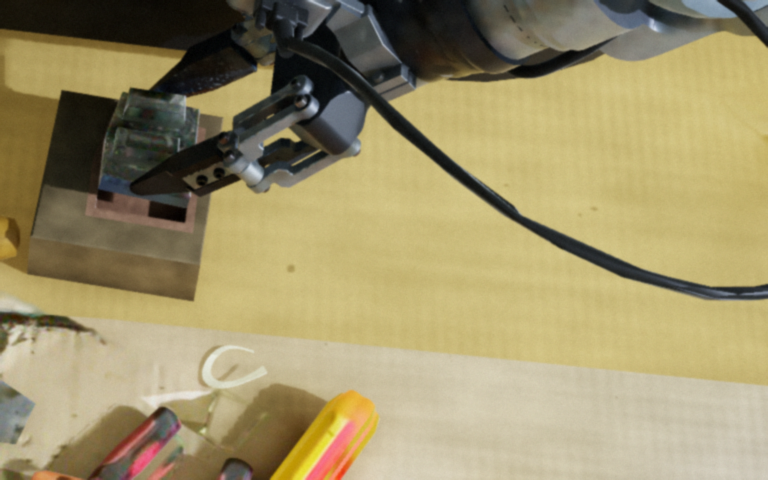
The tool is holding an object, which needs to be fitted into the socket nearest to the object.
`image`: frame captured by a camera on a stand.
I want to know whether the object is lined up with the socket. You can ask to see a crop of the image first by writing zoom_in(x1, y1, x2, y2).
zoom_in(0, 40, 230, 270)
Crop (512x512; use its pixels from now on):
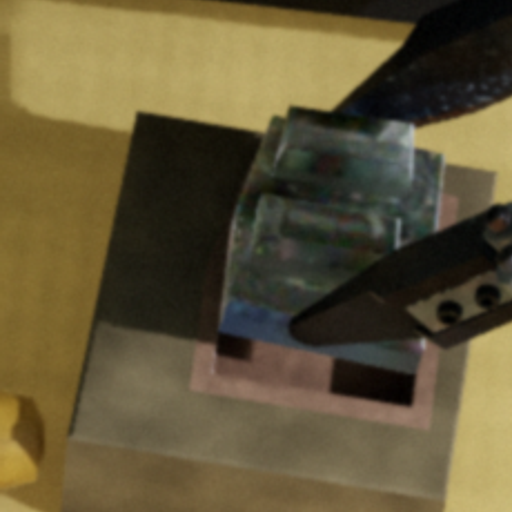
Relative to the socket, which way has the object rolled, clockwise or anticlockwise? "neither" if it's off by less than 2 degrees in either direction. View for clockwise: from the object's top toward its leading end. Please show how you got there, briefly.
Across its leading end, its midline runs from [229, 235] to [428, 278]
Matched to the socket, that would run from [229, 233] to [428, 279]
So it's rolled about 1° anticlockwise
So: neither
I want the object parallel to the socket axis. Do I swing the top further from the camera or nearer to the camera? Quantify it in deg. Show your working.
Leading end at [329, 256]
10 mm back along its center line: [337, 228]
If it were straight, that would be at [333, 227]
The difference has a component of 0.1 px nearer to the camera
At about 3.7 px/mm, that's 0.1 / 3.7 = 0.0 mm
Its top leans asin(0.0 / 10) = 0° that way
So: 0 degrees
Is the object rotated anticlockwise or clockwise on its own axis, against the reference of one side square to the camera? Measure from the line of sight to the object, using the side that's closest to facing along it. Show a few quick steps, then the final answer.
Across its leading end, its midline runs from [229, 235] to [428, 278]
Square to the camera, that would run from [231, 226] to [426, 286]
So it's rolled about 6° anticlockwise
So: anticlockwise
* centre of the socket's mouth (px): [326, 290]
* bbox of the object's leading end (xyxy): [217, 143, 435, 374]
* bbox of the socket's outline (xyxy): [211, 180, 436, 404]
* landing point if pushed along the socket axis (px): [324, 291]
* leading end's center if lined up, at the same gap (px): [330, 256]
